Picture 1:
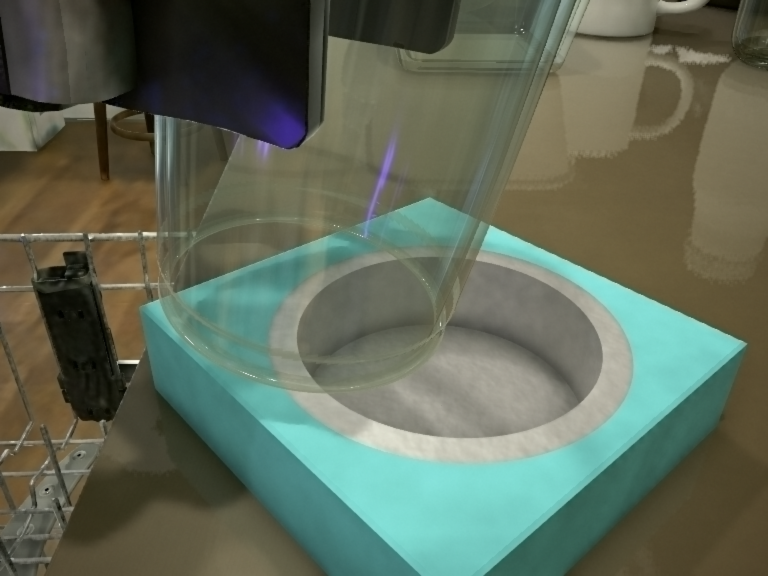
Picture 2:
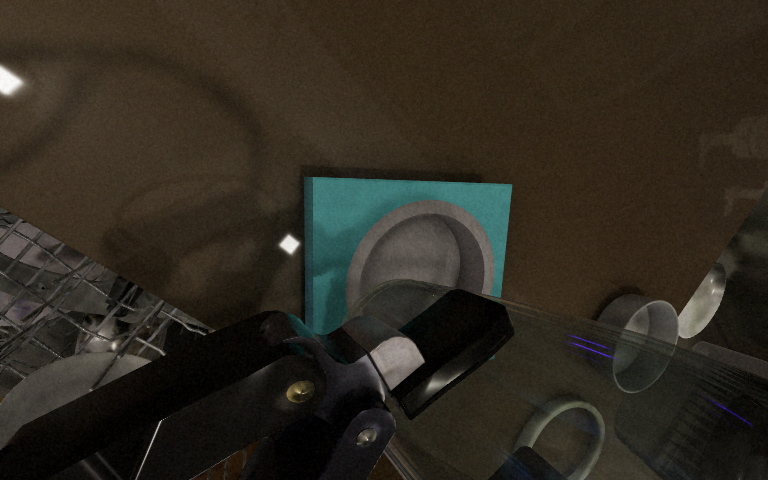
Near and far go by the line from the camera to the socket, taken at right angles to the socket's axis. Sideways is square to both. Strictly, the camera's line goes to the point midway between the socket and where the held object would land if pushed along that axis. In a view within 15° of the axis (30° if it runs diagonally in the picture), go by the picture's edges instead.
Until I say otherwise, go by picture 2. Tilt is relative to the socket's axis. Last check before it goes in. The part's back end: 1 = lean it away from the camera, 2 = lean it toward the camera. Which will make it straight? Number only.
2

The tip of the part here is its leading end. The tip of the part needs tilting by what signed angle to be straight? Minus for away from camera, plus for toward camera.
-3.2°

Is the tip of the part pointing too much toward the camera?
Yes

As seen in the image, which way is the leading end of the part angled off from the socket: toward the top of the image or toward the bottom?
bottom

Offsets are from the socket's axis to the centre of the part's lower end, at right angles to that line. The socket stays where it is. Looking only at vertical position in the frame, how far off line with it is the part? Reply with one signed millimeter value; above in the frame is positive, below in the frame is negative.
-32.9 mm

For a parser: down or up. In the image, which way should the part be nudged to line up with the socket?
up
